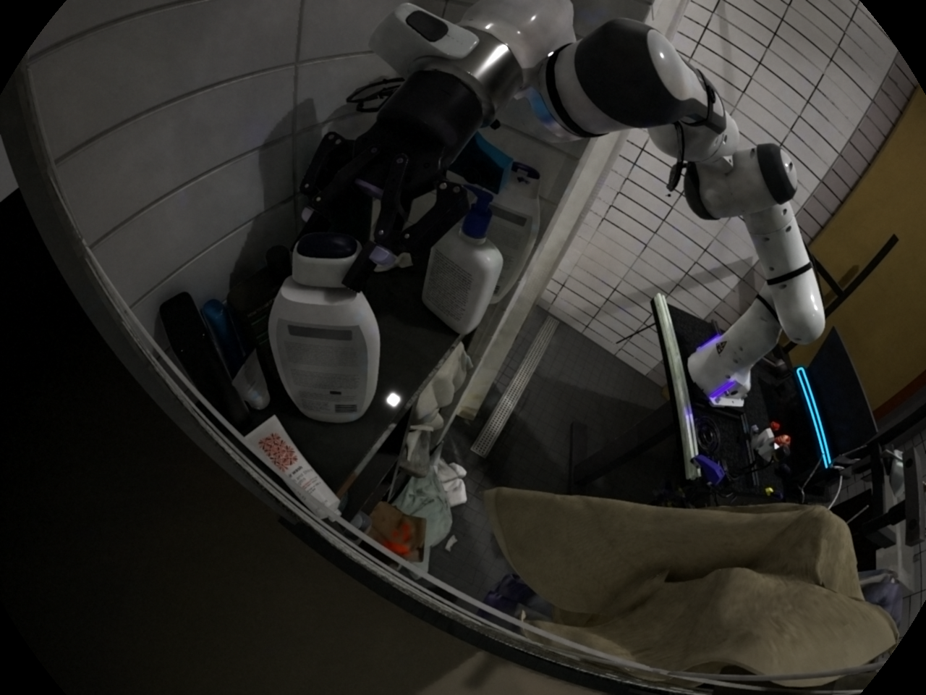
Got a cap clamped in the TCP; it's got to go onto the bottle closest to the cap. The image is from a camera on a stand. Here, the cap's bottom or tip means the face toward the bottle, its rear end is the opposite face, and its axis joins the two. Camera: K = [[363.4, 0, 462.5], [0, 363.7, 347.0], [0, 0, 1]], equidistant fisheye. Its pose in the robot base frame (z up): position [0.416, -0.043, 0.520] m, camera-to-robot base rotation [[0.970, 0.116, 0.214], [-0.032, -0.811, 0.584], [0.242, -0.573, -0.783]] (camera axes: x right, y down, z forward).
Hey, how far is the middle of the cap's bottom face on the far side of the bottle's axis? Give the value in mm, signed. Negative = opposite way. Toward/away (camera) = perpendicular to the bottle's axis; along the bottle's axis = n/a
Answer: 11.9
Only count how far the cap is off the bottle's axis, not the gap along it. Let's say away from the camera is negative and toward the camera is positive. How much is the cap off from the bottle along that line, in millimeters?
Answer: -11.9 mm
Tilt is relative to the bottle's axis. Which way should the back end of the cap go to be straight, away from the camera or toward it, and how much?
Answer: Away from the camera, 3 degrees.
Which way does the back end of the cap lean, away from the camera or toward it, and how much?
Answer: Toward the camera, 3 degrees.
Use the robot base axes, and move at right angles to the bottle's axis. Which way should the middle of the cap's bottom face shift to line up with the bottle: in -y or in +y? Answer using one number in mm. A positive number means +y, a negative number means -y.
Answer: -13.8
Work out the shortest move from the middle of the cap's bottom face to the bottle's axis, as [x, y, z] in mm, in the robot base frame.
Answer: [-5.4, -13.8, 0.0]
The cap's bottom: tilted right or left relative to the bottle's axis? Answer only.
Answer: Right
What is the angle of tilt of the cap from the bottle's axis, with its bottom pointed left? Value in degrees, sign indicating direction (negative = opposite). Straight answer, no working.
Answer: -4
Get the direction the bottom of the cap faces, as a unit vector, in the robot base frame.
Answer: [0.05, 0.07, -1.00]
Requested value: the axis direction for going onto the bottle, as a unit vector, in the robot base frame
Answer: [0.00, 0.00, -1.00]
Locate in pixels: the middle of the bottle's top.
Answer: [319, 288]
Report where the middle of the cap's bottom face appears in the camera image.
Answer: [329, 271]
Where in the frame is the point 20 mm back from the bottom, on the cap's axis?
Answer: [327, 252]
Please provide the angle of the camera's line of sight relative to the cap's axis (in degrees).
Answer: 44
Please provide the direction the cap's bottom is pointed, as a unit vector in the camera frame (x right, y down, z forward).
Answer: [-0.19, 0.52, 0.83]
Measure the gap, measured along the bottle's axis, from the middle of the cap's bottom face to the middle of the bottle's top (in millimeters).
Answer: 5.9
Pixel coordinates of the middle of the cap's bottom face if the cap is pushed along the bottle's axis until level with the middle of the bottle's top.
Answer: [329, 276]
